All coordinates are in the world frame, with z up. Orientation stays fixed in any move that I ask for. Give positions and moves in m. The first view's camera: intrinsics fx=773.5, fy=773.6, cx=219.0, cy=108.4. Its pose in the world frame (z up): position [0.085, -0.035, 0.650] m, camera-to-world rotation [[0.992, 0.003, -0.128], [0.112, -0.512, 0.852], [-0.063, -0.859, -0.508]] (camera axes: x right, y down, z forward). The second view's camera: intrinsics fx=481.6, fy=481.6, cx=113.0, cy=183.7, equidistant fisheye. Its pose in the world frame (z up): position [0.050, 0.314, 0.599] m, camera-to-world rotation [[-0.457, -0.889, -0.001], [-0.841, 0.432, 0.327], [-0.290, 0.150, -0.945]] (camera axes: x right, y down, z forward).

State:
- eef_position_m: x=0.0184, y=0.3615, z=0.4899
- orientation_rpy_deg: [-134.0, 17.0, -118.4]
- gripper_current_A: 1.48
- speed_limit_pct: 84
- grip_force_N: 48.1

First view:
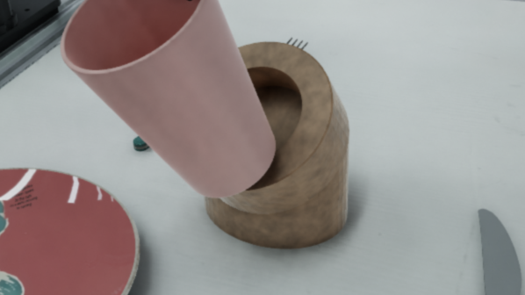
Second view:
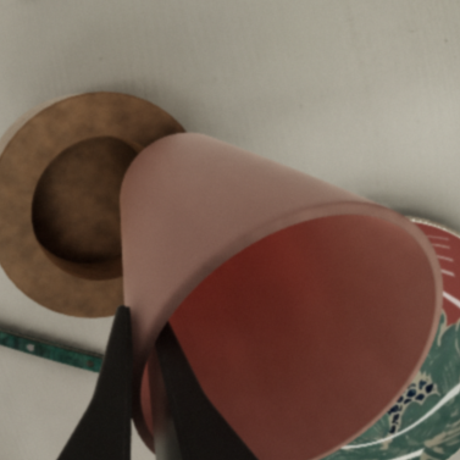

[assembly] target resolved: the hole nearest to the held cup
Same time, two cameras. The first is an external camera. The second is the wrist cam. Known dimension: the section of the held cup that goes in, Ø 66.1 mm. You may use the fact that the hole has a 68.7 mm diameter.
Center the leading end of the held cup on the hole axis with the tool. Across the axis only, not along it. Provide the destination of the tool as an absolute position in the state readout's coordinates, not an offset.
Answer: x=0.0269, y=0.3909, z=0.5102
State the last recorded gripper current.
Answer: 1.48 A
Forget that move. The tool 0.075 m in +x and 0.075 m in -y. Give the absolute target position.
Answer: x=0.0934, y=0.2865, z=0.4899
